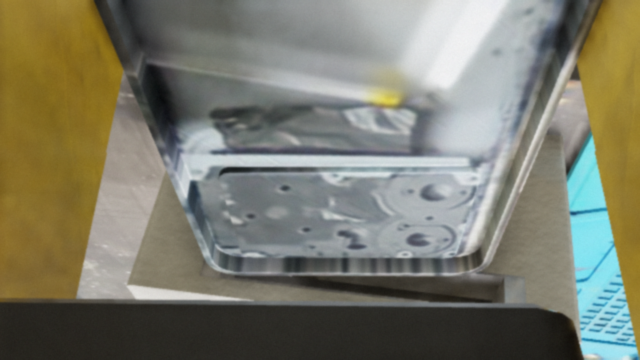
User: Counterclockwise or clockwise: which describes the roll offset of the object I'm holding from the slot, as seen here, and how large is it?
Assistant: Counterclockwise, 7°.

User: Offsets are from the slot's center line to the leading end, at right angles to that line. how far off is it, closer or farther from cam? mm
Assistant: farther, 3 mm

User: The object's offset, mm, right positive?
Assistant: -4 mm
